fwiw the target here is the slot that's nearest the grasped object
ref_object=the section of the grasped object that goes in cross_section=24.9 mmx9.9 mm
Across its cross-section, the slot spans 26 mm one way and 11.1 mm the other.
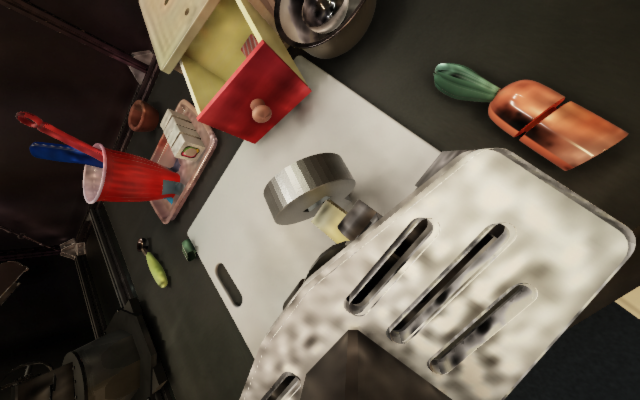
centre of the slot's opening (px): (316, 204)
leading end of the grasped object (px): (320, 210)
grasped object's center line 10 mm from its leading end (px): (329, 217)
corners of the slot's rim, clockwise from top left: (302, 211), (325, 196), (331, 196), (309, 211)
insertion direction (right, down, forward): [-0.44, -0.85, 0.28]
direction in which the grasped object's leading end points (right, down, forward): [-0.76, -0.59, 0.28]
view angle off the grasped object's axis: 75°
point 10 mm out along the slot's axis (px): (321, 214)
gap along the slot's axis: 5.1 mm
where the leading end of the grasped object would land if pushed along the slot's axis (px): (317, 205)

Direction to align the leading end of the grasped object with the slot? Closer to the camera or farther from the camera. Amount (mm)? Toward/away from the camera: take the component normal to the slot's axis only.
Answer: Can't tell exactly from this view: somewhere between 11.0 mm closer and 3.0 mm farther. A closer look or another angle would help.

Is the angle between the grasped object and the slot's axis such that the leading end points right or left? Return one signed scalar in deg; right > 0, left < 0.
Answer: -24

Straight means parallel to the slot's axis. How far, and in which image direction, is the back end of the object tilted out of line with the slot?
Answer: 24° to the right

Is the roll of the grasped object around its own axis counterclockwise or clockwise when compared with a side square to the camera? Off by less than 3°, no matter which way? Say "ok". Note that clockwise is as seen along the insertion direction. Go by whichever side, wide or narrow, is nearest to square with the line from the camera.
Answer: counterclockwise
